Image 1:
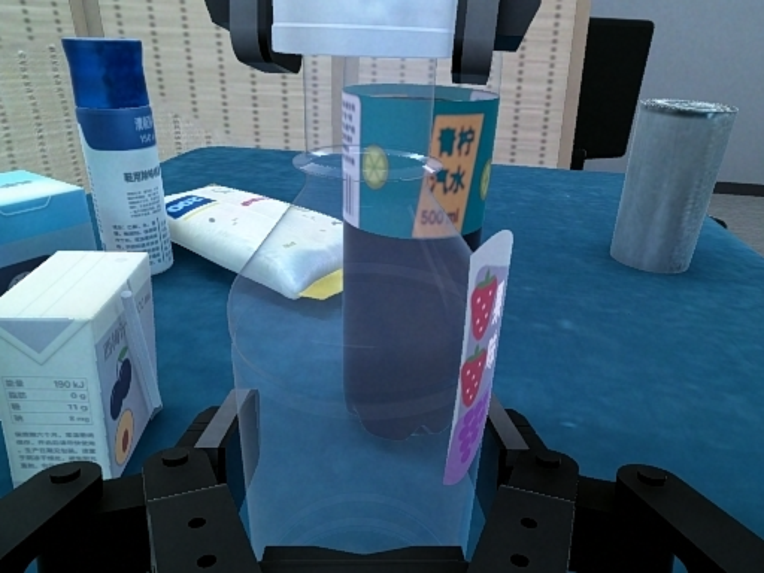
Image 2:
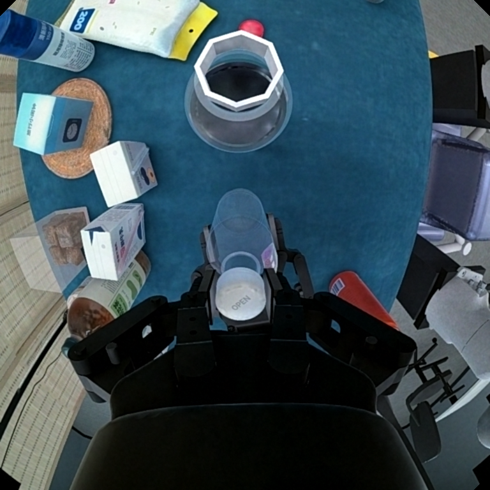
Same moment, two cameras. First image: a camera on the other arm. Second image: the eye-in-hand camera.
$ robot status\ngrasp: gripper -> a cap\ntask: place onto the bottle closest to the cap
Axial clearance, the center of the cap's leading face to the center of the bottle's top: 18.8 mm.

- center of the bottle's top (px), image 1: (368, 155)
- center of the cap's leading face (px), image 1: (365, 54)
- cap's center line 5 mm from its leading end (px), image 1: (365, 23)
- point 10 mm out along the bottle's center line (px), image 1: (369, 103)
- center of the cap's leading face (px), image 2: (240, 287)
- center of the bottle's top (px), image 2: (240, 270)
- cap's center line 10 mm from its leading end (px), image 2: (240, 296)
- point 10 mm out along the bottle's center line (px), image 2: (241, 277)
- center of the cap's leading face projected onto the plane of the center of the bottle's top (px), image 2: (240, 272)
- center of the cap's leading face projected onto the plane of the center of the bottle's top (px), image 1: (363, 157)
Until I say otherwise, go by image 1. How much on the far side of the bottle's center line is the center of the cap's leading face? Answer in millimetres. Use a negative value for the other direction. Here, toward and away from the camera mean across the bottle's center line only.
-2.2
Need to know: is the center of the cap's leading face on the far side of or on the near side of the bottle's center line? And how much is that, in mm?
2.2 mm to the near side
